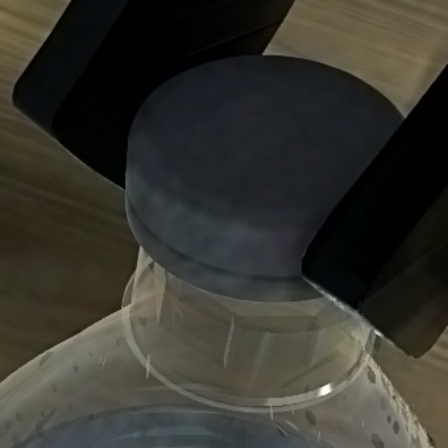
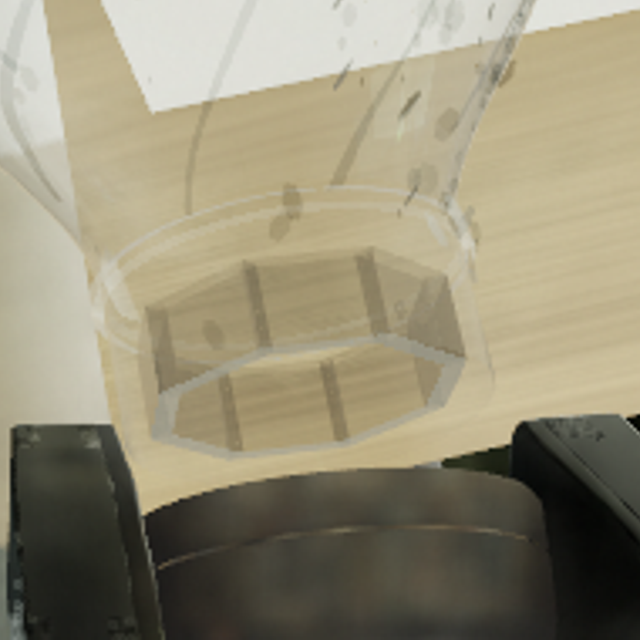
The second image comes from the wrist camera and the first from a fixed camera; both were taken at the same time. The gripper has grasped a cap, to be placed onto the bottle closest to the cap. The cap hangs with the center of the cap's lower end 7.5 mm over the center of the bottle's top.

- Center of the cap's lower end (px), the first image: (271, 207)
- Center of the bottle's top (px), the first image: (266, 255)
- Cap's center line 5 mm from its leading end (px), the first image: (274, 167)
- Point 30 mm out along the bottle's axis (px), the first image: (324, 5)
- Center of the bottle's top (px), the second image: (306, 400)
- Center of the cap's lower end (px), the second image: (329, 519)
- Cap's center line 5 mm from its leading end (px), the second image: (339, 598)
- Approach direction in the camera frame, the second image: [-0.12, -0.85, 0.51]
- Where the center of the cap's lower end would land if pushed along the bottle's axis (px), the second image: (306, 409)
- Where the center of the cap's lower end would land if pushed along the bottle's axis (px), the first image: (258, 263)

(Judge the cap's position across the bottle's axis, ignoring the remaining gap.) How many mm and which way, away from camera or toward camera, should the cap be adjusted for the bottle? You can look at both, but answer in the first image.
1.4 mm away from the camera.

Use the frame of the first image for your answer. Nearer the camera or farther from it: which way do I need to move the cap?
Farther from it.

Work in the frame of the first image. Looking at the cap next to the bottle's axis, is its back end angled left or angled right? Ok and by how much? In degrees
Left, 6°

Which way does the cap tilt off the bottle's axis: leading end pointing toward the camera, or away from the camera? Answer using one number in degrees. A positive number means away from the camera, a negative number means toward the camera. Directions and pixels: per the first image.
+3

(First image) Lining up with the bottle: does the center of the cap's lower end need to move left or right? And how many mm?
Right, 0.6 mm
